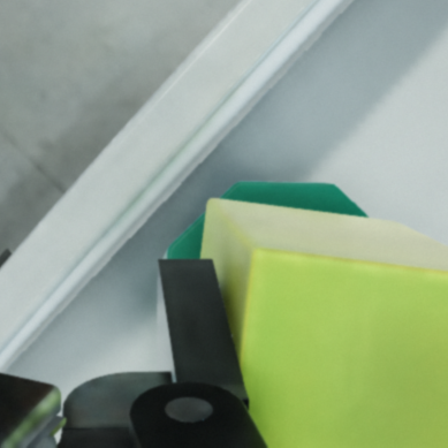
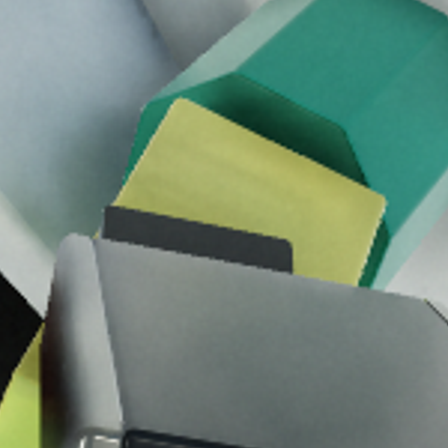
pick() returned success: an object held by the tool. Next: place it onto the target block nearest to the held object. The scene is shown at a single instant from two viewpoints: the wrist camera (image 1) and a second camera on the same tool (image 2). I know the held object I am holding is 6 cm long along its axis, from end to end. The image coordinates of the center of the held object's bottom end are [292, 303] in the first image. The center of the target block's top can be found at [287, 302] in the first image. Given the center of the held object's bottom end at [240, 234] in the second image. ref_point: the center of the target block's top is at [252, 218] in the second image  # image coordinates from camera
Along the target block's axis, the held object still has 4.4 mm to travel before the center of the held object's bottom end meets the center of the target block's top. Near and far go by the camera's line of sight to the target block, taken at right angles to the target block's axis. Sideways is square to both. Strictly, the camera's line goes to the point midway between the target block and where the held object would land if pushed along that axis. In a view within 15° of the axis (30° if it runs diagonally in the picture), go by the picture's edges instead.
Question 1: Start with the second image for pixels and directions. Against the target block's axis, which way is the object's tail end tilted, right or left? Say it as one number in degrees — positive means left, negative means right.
-10.1
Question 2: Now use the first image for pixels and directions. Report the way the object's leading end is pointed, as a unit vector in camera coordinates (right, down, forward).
[0.00, 0.06, 1.00]
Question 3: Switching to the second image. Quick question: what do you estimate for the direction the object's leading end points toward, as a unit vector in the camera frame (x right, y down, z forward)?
[0.24, -0.57, 0.78]
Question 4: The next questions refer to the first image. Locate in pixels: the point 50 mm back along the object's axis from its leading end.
[358, 379]
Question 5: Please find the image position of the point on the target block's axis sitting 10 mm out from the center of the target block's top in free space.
[296, 300]
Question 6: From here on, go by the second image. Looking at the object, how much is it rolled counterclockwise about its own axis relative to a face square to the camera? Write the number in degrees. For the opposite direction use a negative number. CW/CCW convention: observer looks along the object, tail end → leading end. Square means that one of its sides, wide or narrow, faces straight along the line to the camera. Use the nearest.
-0.8
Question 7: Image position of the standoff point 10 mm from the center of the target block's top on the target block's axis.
[219, 253]
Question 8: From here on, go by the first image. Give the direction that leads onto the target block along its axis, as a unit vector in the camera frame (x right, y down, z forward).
[0.02, 0.25, 0.97]
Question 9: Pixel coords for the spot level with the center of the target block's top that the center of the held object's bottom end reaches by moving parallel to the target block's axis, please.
[288, 304]
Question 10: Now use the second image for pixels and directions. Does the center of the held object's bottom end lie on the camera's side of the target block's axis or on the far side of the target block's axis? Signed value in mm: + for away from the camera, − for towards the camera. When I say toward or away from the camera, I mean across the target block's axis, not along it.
-0.2
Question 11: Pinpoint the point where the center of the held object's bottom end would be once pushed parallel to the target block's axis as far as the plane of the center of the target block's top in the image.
[254, 219]
